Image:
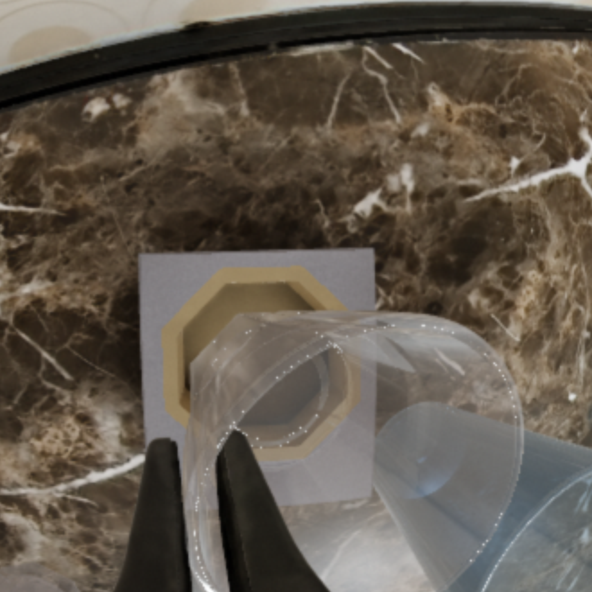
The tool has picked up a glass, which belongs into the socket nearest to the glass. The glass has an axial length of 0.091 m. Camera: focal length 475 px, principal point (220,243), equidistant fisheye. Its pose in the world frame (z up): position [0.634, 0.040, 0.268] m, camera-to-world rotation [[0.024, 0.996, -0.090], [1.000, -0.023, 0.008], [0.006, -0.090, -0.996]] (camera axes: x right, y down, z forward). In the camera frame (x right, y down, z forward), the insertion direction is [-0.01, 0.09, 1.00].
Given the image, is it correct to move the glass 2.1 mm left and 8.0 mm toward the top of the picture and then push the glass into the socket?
Not yet. Tilt the glass's tail end 9° left and 5° toward the top of the picture, pivoting on its leading end. Then make that move, and push it straight in.
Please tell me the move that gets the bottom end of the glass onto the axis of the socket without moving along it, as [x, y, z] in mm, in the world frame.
[-8.1, -1.9, 0.0]
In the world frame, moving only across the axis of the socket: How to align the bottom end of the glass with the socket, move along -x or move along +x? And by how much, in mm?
-x, 8.1 mm
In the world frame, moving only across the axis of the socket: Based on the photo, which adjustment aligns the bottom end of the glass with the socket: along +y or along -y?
-y
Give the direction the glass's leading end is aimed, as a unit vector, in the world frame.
[-0.08, -0.15, -0.98]
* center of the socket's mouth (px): (263,367)
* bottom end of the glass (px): (271,390)
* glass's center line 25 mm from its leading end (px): (290,411)
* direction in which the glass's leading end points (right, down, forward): [-0.16, 0.01, 0.99]
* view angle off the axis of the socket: 11°
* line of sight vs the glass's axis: 23°
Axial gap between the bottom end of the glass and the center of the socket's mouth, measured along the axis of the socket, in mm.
Hard to tell when looking along the axis: probably 2 to 22 mm. A look from the side would settle it.
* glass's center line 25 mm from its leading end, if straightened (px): (279,406)
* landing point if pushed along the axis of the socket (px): (269,387)
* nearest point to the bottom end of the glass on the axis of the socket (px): (265,370)
